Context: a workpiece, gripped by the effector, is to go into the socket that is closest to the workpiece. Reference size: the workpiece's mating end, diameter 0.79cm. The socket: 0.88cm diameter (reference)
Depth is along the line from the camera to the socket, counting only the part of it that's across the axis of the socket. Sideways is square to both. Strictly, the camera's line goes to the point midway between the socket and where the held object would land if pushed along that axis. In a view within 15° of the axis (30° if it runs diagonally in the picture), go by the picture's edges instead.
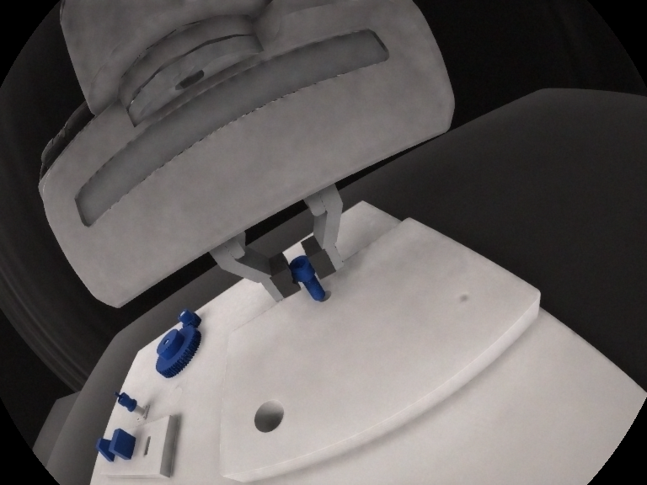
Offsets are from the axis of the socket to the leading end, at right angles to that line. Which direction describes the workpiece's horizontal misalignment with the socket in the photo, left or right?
Left
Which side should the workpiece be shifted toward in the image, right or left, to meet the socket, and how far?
Right, 2.3 mm
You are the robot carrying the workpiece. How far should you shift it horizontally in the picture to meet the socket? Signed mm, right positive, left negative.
+2.3 mm
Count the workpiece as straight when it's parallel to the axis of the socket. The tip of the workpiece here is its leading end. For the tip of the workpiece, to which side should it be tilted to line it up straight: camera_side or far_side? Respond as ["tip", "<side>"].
["tip", "camera_side"]
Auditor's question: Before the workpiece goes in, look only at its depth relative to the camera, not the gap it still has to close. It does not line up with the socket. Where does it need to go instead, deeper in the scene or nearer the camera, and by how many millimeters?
Nearer the camera, 2.1 mm
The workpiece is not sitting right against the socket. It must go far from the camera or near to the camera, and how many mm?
Near to the camera, by 2.1 mm.
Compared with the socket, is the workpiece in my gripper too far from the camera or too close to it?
It's too far from the camera.
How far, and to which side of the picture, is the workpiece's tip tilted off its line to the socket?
4° to the left
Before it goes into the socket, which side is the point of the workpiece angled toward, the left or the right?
It's angled toward the left.
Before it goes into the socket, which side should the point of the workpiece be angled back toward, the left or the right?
It should be angled back toward the right.
